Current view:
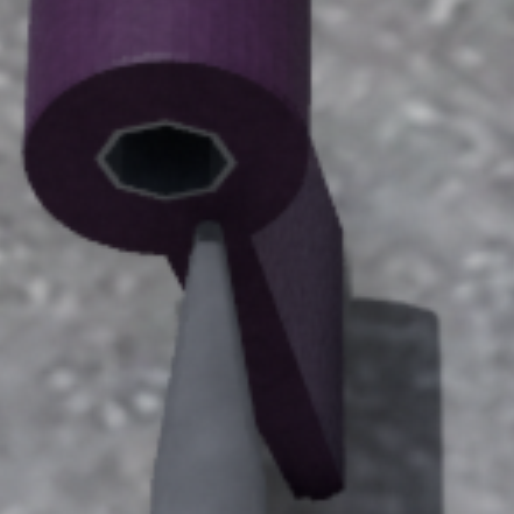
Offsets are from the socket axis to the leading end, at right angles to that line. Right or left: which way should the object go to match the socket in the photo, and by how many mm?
Left, 3.2 mm
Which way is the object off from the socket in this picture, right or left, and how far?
Right, 3.2 mm
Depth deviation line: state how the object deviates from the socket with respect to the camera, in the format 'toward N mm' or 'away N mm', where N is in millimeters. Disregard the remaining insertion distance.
away 6.4 mm
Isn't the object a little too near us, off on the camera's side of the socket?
No
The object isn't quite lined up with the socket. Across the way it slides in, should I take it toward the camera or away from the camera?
toward
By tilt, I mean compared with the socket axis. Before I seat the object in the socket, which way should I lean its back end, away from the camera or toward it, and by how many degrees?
Away from the camera, by 4 degrees.
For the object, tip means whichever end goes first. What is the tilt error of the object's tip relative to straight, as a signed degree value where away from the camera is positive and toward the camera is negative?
+4°
